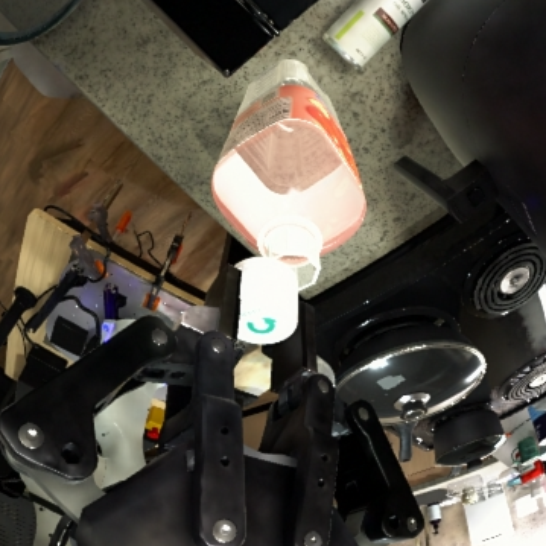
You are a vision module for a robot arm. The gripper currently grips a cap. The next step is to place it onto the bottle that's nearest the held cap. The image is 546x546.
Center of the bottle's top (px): [292, 272]
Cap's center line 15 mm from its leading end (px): [260, 308]
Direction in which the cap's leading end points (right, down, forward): [0.10, -0.49, 0.87]
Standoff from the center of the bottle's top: 0.57 cm
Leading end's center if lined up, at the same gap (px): [292, 281]
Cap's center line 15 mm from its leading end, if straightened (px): [260, 308]
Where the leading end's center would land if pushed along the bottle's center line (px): [263, 274]
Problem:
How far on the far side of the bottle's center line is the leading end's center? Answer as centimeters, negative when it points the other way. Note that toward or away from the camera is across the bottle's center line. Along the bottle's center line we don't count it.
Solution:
0.21
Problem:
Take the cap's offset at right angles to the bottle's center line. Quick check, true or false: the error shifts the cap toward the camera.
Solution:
False
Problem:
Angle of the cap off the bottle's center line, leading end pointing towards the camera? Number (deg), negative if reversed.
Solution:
-1
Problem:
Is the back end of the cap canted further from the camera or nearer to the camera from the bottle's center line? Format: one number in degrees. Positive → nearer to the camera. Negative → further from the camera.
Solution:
1
